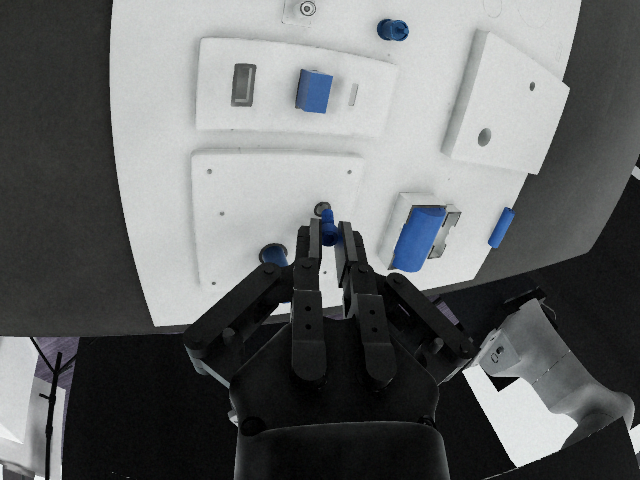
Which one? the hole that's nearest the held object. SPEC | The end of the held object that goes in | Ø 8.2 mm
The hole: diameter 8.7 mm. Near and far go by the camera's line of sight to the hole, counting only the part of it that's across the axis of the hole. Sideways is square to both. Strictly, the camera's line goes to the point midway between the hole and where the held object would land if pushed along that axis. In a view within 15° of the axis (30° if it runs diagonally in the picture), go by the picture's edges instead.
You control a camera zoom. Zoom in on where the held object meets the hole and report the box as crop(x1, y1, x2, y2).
crop(290, 170, 390, 270)
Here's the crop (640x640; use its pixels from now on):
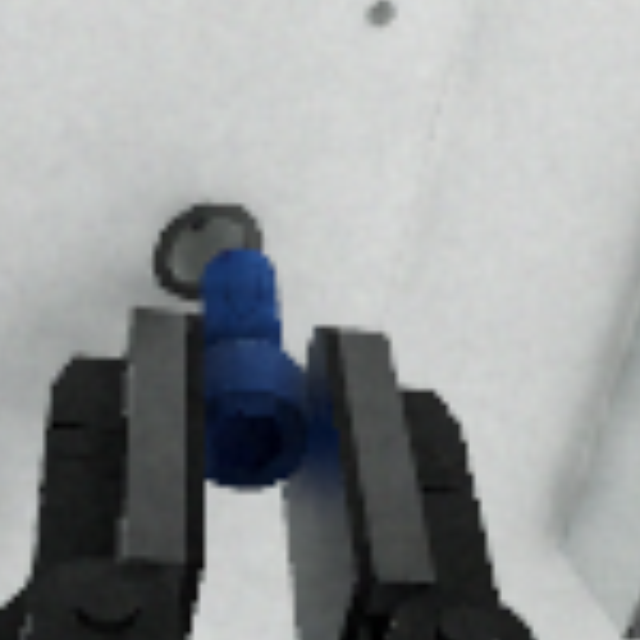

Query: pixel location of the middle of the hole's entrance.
[208, 252]

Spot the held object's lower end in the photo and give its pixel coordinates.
[238, 276]

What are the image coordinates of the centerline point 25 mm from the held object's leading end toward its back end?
[244, 418]

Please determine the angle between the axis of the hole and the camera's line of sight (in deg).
38°

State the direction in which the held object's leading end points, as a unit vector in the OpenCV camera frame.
[0.00, -0.62, 0.79]

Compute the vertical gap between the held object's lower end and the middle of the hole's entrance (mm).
4.3 mm

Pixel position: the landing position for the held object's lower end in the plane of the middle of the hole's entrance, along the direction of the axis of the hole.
[225, 255]

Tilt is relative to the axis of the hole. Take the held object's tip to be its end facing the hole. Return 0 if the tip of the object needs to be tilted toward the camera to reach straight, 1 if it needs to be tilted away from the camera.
0

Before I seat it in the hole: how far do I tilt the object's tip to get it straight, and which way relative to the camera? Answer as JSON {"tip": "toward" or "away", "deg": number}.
{"tip": "toward", "deg": 10}

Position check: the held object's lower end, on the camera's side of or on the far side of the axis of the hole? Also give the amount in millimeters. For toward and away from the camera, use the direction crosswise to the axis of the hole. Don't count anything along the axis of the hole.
Far side, 1.6 mm

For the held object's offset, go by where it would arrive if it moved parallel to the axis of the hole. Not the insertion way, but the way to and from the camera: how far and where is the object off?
1.6 mm too far from the camera
